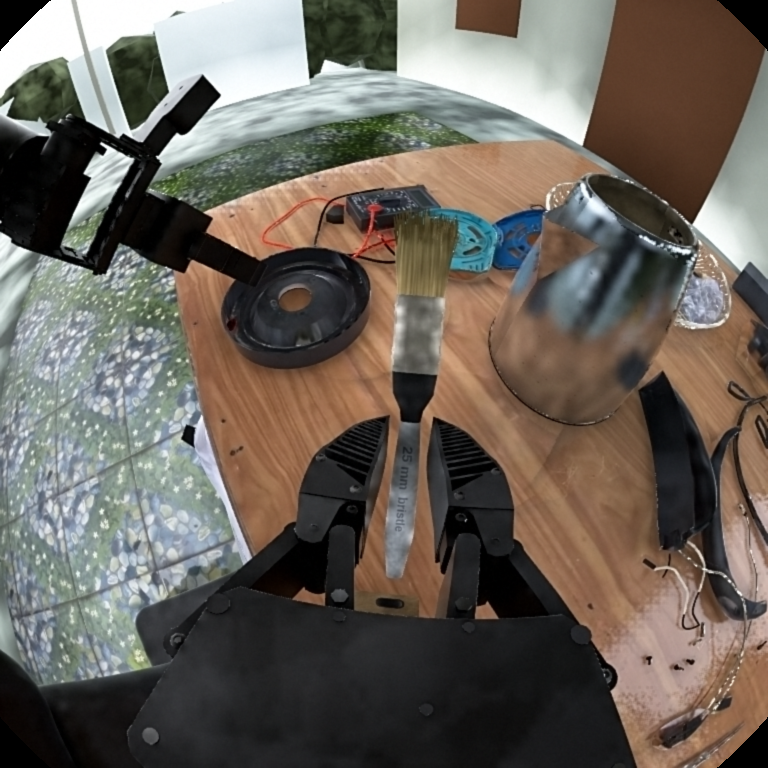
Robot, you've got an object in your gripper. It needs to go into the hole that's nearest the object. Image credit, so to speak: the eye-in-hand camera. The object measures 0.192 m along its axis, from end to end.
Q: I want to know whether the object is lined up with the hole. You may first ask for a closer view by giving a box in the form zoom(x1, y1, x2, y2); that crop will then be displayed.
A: zoom(330, 490, 480, 640)
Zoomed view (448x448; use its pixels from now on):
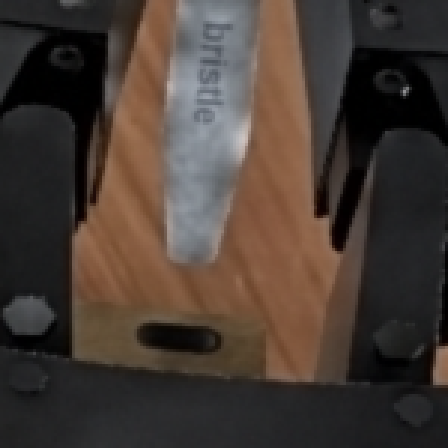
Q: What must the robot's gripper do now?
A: Tilt the object's rear end 12 degrees further from the camera, pivoting on its leading end. Then guide it straight in.
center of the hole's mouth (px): x=179, y=337
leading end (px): x=191, y=254
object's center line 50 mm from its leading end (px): x=216, y=38
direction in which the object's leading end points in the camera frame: [-0.07, 0.98, 0.19]
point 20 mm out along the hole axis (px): x=189, y=256
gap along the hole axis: 20.3 mm
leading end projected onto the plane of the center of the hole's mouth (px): x=181, y=336
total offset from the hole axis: 0.6 mm
